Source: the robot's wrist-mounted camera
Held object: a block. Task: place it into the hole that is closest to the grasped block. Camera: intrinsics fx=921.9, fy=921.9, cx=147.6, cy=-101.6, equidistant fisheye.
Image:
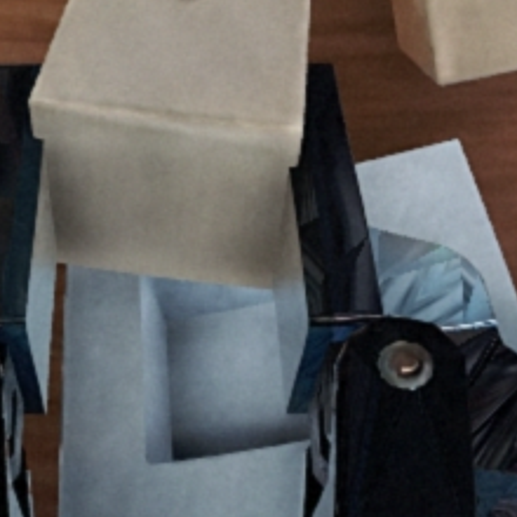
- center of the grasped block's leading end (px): (179, 195)
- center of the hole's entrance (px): (262, 338)
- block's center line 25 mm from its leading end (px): (181, 57)
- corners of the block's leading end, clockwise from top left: (95, 110), (292, 131), (278, 292), (48, 263)
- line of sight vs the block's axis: 40.7°
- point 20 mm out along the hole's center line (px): (237, 261)
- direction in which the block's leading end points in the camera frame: [0.01, 0.86, 0.51]
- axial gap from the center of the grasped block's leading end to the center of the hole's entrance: 20.9 mm
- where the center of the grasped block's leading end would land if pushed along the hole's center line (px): (209, 279)
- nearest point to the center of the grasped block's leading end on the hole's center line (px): (236, 257)
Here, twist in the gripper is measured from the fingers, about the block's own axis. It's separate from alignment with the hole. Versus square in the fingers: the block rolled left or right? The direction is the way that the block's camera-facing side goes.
left
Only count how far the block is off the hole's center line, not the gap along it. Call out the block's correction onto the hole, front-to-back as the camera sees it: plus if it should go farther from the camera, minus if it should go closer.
-13.4 mm
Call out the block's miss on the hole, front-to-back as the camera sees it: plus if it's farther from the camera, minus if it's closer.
+13.4 mm
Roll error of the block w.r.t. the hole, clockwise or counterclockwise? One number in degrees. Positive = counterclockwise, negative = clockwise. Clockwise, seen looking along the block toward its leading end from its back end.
-11.6
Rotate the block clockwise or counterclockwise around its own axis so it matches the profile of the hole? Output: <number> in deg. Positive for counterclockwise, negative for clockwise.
11.6
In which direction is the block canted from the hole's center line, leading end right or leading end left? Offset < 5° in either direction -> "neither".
left
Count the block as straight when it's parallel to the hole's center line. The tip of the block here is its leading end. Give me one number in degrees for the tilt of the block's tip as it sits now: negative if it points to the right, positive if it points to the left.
+13.6°
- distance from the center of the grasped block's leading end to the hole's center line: 14.1 mm
